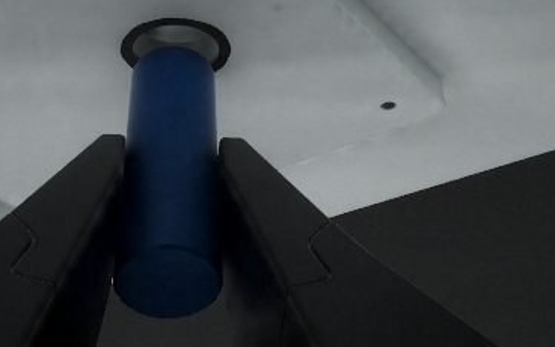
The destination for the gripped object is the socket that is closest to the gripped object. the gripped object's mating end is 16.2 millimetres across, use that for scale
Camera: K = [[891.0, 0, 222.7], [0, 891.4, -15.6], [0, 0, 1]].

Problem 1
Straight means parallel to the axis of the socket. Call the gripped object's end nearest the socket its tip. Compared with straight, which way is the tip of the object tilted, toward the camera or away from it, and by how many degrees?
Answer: Away from the camera, 20°
